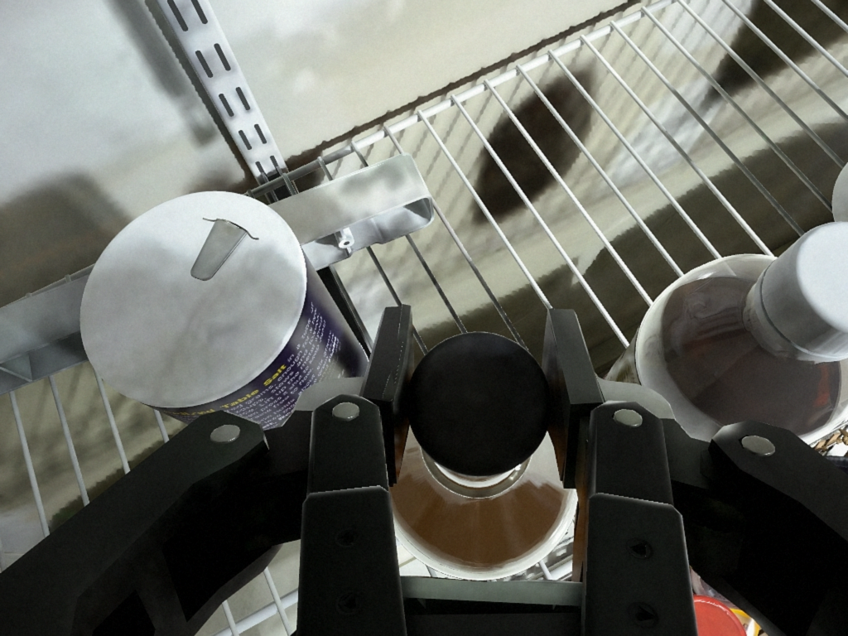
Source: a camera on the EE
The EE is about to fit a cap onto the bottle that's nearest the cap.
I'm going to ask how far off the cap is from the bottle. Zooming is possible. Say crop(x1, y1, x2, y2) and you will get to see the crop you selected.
crop(340, 280, 570, 510)
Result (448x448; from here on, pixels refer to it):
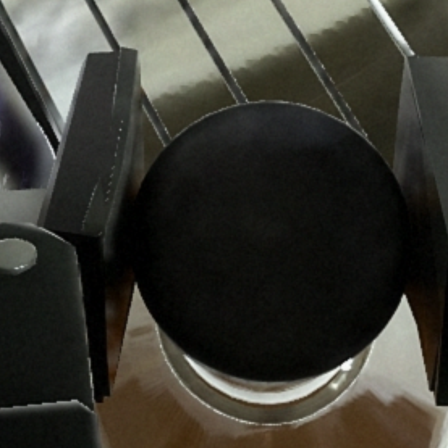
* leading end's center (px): [267, 249]
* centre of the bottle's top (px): [265, 291]
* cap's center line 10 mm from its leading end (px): [270, 237]
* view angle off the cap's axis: 7 degrees
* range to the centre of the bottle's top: 15.2 cm
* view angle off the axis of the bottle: 12 degrees
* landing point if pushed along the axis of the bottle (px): [267, 274]
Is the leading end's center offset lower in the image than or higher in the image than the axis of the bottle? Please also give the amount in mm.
higher, 2.1 mm
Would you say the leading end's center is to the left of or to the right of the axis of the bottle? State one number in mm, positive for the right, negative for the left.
0.3
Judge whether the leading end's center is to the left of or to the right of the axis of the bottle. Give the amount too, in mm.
right, 0.3 mm
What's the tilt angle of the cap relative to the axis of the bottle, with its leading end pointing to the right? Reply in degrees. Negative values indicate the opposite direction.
-1
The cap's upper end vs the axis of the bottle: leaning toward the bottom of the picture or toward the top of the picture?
down
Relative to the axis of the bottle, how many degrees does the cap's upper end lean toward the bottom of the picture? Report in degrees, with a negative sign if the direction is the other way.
7
